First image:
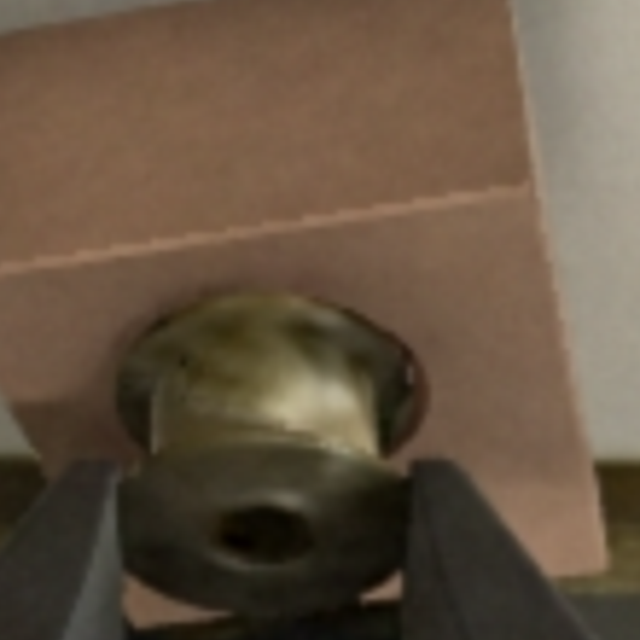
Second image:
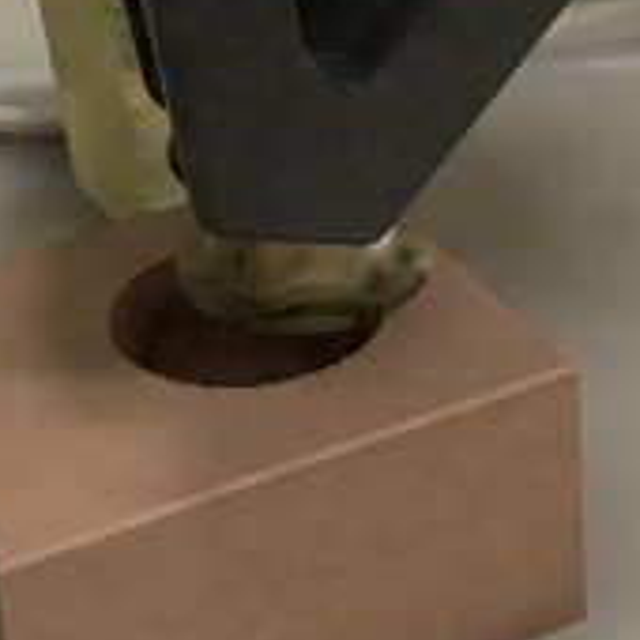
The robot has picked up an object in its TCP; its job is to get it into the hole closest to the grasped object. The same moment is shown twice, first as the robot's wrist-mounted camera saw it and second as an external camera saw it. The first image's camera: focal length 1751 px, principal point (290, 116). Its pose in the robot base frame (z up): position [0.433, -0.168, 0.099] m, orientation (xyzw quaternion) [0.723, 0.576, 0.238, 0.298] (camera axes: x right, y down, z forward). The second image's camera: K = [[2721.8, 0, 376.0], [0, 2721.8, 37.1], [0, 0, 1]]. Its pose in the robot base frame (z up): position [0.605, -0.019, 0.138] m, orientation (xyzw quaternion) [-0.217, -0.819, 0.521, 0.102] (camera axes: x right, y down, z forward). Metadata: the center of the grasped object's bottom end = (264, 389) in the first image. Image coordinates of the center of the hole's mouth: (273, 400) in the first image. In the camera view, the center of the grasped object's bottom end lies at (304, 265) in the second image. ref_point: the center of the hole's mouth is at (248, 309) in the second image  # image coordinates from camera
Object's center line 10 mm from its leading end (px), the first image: (263, 514)
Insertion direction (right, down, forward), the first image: [0.00, -0.71, 0.71]
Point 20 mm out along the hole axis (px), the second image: (227, 87)
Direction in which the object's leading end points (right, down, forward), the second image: [0.04, 0.90, 0.44]
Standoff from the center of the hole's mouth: 2.7 mm
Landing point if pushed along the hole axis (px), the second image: (306, 294)
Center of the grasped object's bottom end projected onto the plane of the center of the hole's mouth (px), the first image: (264, 357)

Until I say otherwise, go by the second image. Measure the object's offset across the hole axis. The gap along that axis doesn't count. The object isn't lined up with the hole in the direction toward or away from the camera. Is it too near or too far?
Too far

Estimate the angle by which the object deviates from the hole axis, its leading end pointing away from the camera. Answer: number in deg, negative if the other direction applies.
0

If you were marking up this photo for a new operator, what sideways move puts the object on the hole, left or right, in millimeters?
Left, 4.8 mm

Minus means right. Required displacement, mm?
4.8 mm
